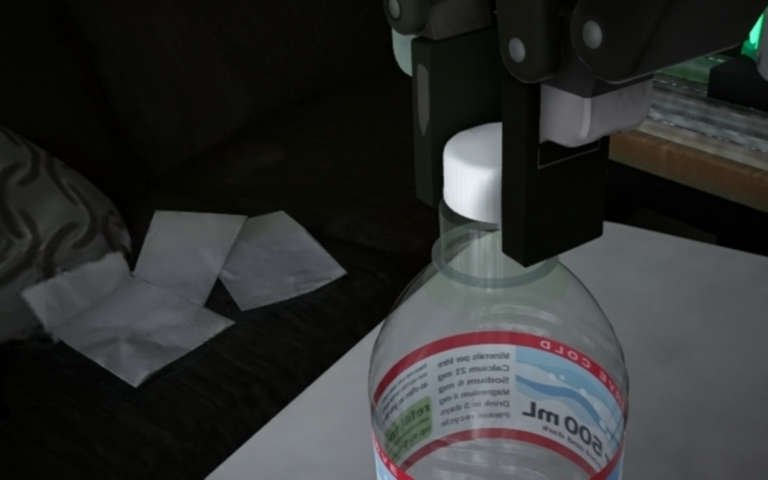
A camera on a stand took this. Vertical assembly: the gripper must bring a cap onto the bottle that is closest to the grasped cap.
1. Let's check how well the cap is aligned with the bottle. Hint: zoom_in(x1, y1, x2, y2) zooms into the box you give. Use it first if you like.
zoom_in(350, 70, 660, 380)
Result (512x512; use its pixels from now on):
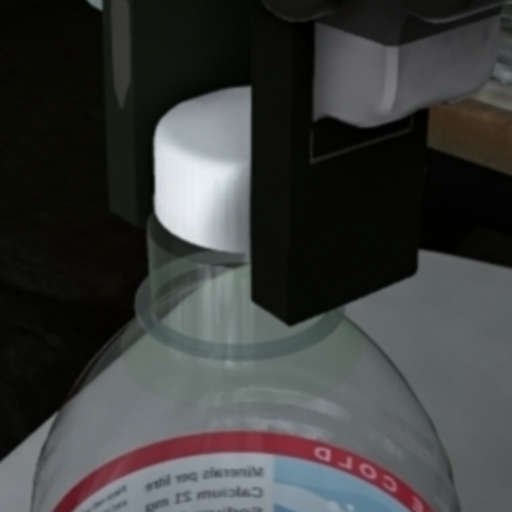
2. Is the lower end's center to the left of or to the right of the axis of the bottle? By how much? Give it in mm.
right, 2.7 mm
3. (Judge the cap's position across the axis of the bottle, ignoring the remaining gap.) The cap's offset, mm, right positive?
2.7 mm
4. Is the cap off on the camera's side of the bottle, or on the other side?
the other side
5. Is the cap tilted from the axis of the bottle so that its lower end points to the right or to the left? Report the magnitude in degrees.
0°
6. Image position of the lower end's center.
(259,202)
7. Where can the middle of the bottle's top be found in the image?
(239,295)
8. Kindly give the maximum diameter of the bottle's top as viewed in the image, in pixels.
209 px
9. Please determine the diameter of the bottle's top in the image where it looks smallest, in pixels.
105 px
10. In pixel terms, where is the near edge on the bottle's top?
(238,352)
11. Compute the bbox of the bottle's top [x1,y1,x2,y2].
[136, 245, 345, 351]
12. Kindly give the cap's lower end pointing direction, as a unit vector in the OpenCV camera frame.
[0.07, 0.86, 0.50]
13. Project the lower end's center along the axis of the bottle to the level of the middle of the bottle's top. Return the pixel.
(259,287)
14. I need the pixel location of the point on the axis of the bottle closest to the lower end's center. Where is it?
(237,209)
